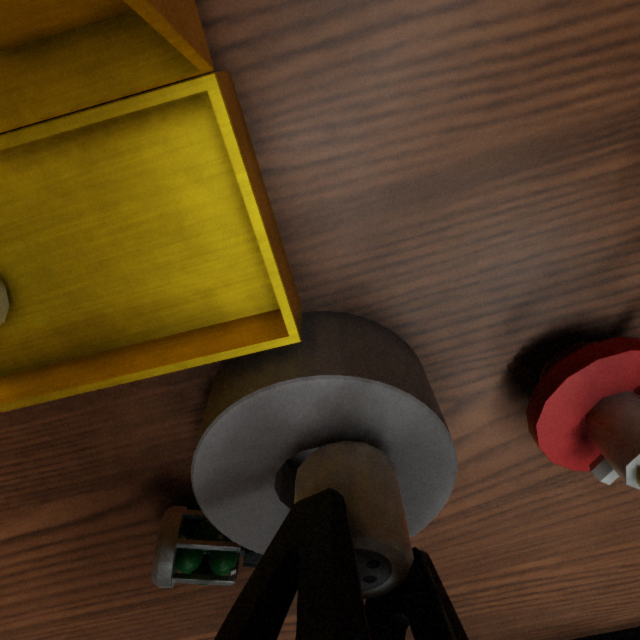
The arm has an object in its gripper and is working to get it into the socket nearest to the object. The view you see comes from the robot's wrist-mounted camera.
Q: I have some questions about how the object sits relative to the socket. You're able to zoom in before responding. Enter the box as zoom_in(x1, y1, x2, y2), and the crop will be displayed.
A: zoom_in(280, 340, 500, 560)
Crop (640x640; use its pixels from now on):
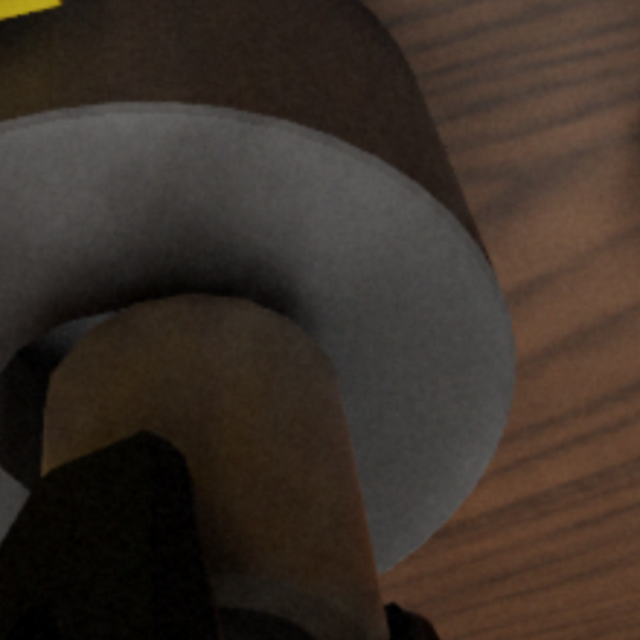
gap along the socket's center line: 3.5 mm
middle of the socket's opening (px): (132, 418)
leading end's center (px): (191, 387)
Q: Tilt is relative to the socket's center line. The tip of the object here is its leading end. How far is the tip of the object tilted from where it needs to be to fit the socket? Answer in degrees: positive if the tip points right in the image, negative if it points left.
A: +2°
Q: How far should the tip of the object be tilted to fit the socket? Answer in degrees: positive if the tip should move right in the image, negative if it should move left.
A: -2°
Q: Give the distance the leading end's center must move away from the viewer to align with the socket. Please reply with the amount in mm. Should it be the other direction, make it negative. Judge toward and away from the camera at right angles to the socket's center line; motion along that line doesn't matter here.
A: 7.9
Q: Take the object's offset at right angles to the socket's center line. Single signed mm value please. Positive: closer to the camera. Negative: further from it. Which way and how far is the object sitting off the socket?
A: 7.9
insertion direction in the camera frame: [-0.04, -0.49, 0.87]
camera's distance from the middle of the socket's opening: 15.4 cm
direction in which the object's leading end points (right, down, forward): [-0.02, -0.52, 0.85]
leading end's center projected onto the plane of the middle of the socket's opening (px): (188, 362)
